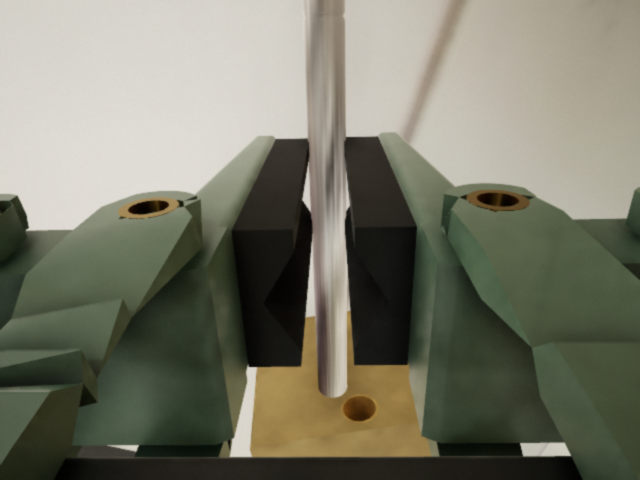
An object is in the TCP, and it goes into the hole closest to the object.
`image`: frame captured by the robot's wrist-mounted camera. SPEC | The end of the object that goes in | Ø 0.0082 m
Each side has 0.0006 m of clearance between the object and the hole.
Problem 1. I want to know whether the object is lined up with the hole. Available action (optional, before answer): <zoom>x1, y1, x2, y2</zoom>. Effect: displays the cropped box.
<zoom>250, 290, 440, 480</zoom>
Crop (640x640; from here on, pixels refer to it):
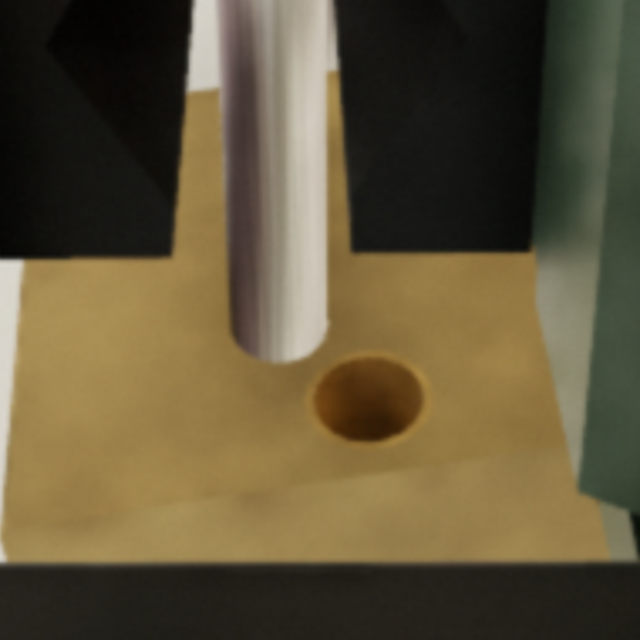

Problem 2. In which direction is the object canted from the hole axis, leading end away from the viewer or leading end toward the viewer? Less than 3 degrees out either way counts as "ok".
ok

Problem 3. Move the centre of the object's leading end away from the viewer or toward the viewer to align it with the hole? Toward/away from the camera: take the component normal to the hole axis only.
toward

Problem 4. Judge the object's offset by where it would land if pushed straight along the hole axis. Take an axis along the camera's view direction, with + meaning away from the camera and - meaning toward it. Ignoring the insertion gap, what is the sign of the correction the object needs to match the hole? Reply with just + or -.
-

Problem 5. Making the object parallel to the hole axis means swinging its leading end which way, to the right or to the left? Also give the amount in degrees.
right, 5.3 degrees

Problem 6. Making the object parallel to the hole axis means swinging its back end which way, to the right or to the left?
left

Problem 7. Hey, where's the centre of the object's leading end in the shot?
(278, 329)

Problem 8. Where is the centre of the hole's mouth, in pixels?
(368, 398)

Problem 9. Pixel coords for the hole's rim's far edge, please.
(361, 357)

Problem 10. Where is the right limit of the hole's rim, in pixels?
(423, 391)

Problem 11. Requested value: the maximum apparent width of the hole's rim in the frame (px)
110 px

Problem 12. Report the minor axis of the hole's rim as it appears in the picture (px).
84 px

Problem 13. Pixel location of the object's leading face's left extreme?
(229, 331)

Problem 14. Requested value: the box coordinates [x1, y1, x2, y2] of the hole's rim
[313, 357, 424, 442]

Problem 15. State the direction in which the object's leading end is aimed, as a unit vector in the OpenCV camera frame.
[0.03, 0.90, 0.44]

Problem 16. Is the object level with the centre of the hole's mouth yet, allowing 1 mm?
no

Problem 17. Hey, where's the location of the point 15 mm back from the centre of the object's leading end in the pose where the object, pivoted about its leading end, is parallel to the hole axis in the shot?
(257, 188)

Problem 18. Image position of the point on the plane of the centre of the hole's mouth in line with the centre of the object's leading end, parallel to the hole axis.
(288, 396)

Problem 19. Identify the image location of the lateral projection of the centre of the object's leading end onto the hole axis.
(360, 330)
